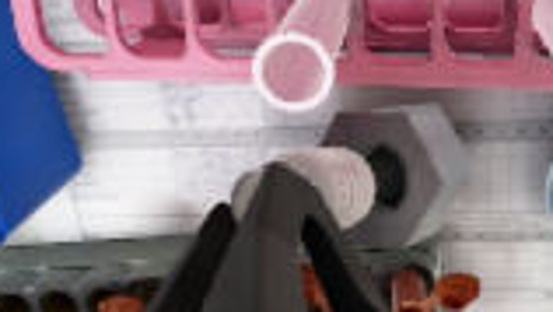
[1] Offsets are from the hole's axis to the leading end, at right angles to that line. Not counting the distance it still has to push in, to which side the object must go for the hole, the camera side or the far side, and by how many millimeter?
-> To the camera side, 4 mm.
